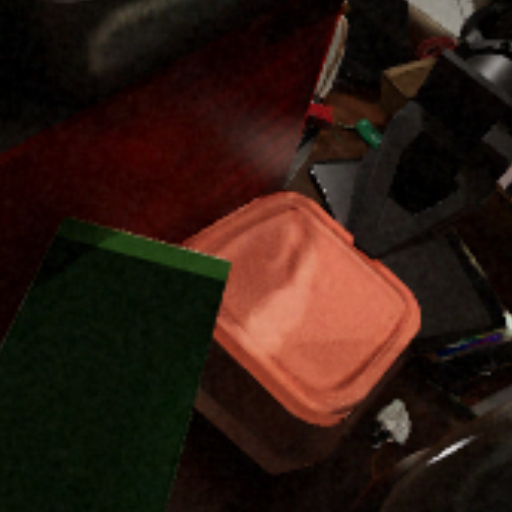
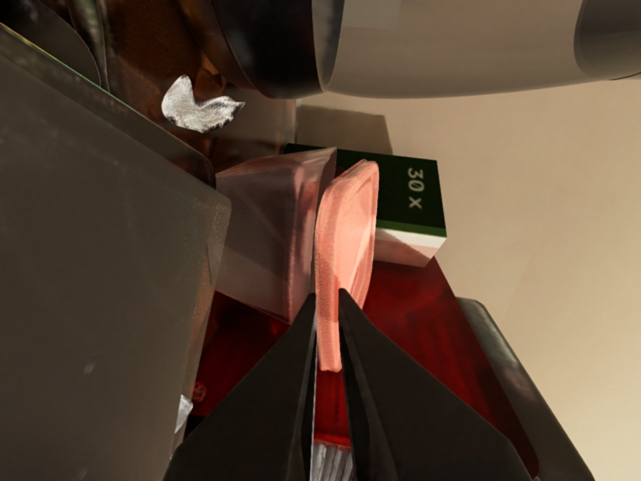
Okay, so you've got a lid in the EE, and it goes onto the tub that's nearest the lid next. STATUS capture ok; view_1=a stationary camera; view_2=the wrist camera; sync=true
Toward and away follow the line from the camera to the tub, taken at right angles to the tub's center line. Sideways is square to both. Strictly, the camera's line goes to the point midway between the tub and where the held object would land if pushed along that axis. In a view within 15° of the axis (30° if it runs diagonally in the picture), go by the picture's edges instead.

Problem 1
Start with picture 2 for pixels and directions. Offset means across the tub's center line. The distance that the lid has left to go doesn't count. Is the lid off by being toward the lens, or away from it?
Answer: Toward the lens, 5.5 mm.

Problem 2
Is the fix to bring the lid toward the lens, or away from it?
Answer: Away from the lens, 5.5 mm.

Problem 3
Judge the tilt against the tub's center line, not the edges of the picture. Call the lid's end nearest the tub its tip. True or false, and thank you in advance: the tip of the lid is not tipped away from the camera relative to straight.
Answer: False

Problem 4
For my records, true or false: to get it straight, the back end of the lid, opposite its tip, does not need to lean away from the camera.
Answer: False
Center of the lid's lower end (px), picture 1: (300, 298)
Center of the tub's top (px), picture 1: (292, 341)
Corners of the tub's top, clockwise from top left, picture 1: (145, 340), (279, 229), (424, 342), (308, 484)
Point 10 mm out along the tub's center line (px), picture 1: (297, 331)
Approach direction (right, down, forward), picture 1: [-0.21, 0.51, 0.83]
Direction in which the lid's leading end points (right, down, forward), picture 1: [-0.42, 0.55, 0.72]
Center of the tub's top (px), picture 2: (323, 231)
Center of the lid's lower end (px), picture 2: (347, 254)
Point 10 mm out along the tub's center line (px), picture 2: (338, 233)
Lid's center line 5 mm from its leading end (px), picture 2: (355, 256)
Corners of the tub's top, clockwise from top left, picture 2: (338, 143), (324, 257), (303, 347), (319, 170)
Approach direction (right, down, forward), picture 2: [-0.99, -0.14, 0.08]
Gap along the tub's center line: 17.6 mm
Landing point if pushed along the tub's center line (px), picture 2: (319, 250)
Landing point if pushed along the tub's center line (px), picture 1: (291, 317)
